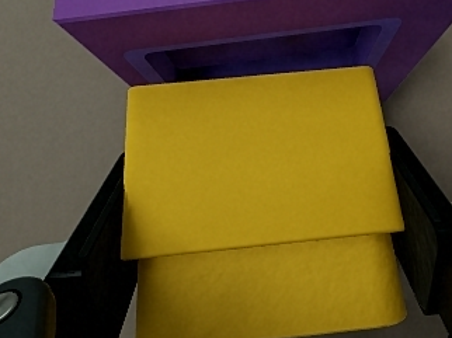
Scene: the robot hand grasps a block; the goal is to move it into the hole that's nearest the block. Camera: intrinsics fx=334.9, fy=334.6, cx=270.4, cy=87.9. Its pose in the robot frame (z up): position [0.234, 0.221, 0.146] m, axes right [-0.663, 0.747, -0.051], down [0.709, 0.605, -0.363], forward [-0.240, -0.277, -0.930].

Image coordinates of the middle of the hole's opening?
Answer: [266, 65]
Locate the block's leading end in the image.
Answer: [254, 96]
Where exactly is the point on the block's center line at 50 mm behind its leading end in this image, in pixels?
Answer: [270, 294]
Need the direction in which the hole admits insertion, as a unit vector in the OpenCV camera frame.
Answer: [-0.12, -0.92, 0.37]
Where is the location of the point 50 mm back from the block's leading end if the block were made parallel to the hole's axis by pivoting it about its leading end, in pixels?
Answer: [275, 294]
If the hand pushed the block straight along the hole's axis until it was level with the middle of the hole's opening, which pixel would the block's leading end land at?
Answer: [251, 66]
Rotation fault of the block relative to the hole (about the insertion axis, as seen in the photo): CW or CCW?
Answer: CW
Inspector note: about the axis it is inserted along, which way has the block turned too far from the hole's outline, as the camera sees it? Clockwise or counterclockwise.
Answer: clockwise
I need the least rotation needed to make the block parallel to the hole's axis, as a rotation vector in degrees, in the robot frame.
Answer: [0, 0, 1]
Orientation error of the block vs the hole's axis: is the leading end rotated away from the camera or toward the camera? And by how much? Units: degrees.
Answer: 0°
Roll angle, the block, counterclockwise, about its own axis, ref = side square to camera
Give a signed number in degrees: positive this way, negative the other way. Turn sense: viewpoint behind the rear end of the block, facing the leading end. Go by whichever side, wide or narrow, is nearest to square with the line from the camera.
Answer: 1
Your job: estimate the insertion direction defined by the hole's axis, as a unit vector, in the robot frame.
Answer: [-0.66, -0.75, 0.00]
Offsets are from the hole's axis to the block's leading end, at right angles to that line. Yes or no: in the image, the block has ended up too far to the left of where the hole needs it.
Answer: Yes
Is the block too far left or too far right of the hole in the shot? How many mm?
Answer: Left, 4.6 mm
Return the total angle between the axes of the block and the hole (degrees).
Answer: 1°
